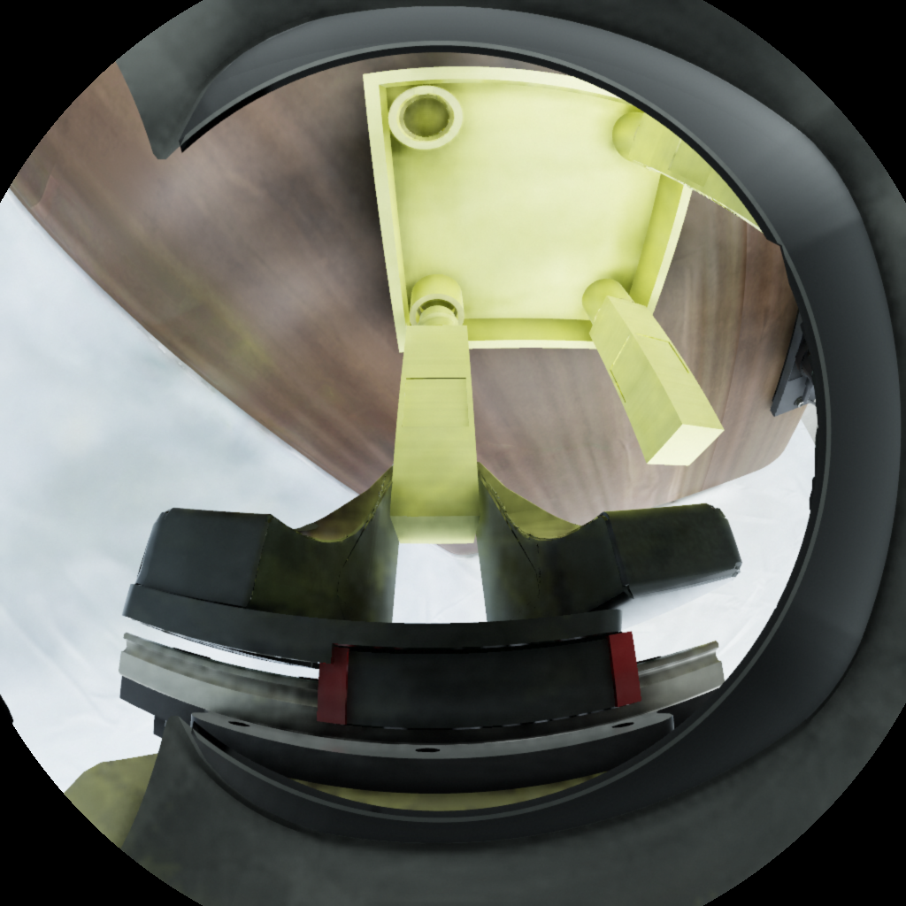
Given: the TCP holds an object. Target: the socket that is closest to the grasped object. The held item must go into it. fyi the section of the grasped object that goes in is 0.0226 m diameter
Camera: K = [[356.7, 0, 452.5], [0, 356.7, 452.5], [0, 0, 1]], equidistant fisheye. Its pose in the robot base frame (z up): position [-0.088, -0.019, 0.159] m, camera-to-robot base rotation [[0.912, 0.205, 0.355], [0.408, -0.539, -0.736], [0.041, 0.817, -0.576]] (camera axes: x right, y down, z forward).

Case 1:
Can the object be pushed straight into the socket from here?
No. Tilt the object's rear end 3° closer to the camera, pivoting on its leading end. Then push it straight in.

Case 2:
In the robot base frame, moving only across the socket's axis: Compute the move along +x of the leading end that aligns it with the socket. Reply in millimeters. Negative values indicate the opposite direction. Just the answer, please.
-0.1

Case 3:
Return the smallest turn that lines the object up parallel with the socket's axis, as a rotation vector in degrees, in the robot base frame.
[-3, 0, 0]

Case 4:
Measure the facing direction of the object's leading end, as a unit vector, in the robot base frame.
[0.00, 0.06, -1.00]

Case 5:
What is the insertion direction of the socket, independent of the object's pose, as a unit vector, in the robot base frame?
[0.00, 0.00, -1.00]

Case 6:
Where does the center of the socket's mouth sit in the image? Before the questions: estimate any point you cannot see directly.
(436, 317)

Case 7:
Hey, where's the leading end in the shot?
(437, 319)

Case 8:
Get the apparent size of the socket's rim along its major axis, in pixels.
43 px

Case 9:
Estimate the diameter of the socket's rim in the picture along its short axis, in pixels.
35 px

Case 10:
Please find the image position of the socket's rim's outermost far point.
(437, 334)

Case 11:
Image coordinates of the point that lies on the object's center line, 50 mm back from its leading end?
(436, 381)

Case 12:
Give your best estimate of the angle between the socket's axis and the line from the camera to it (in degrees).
33°

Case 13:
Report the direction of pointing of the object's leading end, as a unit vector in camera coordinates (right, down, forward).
[-0.02, -0.85, 0.53]

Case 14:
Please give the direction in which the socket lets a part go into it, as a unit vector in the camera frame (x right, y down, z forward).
[-0.04, -0.82, 0.58]

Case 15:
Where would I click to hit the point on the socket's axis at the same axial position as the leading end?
(436, 319)

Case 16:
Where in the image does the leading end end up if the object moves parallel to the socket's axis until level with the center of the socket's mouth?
(437, 316)

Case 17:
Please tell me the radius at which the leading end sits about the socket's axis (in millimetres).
0.5 mm
